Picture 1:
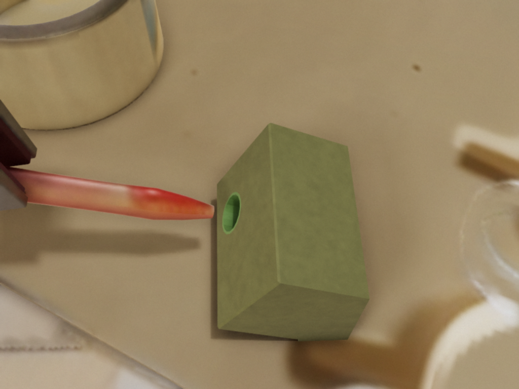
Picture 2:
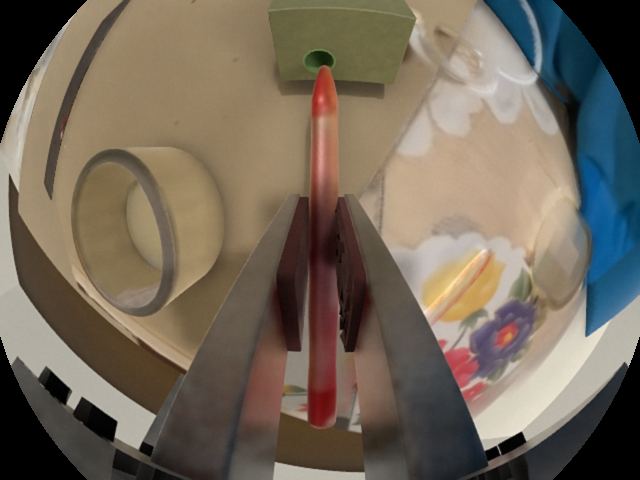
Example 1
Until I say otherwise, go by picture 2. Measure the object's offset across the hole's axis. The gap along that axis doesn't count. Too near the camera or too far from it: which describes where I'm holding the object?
Too near the camera.

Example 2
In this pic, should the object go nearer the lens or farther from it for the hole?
Farther

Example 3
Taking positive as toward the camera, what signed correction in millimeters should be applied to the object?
-2 mm

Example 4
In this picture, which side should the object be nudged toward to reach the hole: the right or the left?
It should be nudged toward the left.

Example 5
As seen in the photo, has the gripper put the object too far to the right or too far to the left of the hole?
It has put it too far to the right.

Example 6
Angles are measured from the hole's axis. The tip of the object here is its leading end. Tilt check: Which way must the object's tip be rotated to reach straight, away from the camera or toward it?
The tip must be rotated 8° away from the camera.

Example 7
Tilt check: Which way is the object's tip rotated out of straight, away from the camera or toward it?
The tip is rotated 8° toward the camera.
